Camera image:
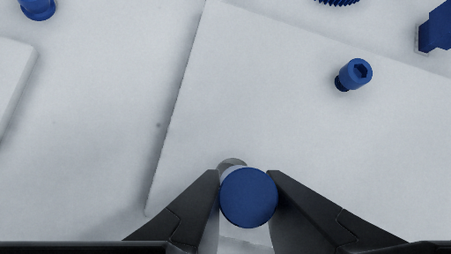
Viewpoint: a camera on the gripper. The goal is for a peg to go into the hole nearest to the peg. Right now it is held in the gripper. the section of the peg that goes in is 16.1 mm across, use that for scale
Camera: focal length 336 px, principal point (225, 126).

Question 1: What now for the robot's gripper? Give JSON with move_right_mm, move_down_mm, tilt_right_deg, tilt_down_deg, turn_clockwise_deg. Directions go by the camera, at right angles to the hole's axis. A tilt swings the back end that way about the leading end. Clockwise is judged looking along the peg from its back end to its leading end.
{"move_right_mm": -1.2, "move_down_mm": -3.2, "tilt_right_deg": 11, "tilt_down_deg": -9, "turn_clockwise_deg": 0}

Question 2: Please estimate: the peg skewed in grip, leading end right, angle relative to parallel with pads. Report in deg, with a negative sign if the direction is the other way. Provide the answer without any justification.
2

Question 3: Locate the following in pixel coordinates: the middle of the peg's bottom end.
(238, 184)

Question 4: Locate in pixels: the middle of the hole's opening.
(233, 177)

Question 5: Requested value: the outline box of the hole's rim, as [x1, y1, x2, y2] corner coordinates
[213, 158, 252, 198]

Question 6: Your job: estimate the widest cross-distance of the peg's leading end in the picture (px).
40

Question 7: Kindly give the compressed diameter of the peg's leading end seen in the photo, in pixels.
39

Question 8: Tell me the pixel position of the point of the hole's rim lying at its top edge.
(233, 157)

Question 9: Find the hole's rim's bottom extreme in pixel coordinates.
(233, 198)

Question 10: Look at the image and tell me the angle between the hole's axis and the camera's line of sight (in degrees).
15

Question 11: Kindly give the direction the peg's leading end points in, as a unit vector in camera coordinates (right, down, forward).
[-0.01, 0.10, 0.99]

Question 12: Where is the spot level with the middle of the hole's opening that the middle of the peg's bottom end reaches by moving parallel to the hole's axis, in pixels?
(236, 185)

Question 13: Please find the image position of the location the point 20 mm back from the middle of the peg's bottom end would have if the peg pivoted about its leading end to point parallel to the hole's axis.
(252, 179)

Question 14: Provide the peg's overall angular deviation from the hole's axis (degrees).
14

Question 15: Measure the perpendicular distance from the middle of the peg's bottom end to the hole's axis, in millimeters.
3.4
